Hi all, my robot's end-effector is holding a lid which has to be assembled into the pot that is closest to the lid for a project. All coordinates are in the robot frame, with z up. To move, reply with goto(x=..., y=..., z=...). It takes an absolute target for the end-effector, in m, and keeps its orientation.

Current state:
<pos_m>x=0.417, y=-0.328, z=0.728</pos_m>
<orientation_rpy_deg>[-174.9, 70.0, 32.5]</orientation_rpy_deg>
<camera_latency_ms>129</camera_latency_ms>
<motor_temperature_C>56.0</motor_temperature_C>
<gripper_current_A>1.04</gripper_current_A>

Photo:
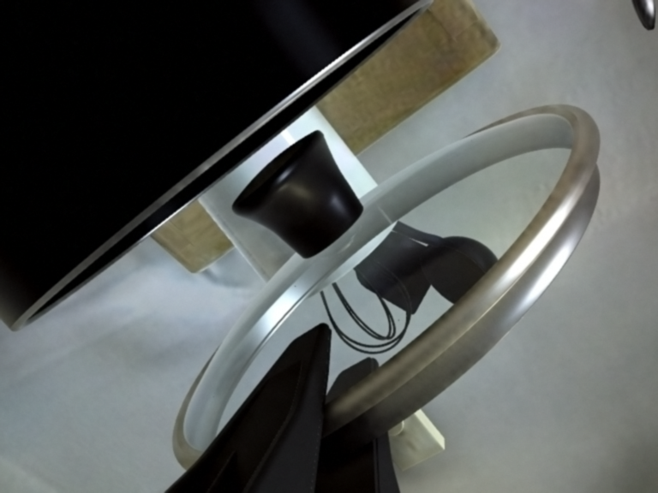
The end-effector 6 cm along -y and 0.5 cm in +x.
goto(x=0.422, y=-0.388, z=0.728)
